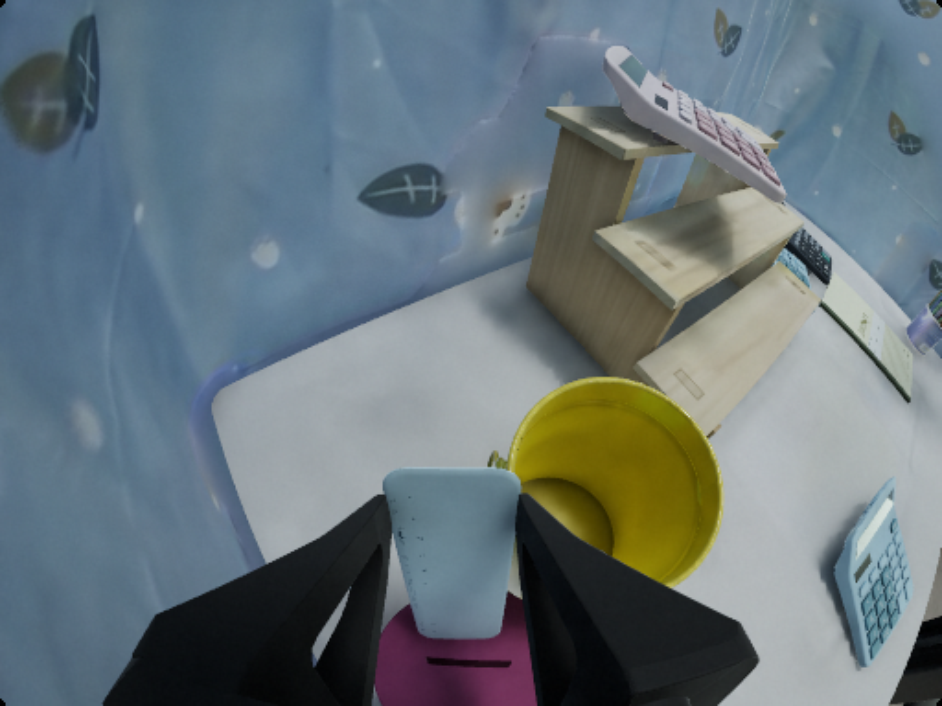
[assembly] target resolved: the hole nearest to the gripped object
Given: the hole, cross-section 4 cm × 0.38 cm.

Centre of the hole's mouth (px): (468, 663)
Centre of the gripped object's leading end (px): (459, 638)
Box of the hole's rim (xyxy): [424, 656, 511, 667]
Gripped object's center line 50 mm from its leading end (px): (456, 594)
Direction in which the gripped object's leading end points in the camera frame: [0.00, 0.88, 0.48]
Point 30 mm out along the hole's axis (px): (466, 643)

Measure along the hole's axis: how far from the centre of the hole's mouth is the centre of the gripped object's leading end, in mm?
Unclear from this far: roughly 0 to 12 mm. A closer look would settle it.
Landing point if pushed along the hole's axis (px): (459, 638)
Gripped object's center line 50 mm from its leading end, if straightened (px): (454, 594)

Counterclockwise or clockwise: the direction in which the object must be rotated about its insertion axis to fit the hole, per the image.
clockwise

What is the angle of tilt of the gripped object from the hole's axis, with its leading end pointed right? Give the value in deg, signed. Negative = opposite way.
-1

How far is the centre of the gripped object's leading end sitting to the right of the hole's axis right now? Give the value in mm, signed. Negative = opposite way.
-3

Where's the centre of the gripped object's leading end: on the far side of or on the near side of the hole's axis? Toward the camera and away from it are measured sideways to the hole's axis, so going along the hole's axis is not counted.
Far side

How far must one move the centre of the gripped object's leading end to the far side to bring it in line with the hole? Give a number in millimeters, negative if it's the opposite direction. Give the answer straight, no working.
-14

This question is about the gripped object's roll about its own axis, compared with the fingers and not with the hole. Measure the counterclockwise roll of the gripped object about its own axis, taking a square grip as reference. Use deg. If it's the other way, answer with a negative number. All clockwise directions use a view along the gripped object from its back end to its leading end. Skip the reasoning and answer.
-1
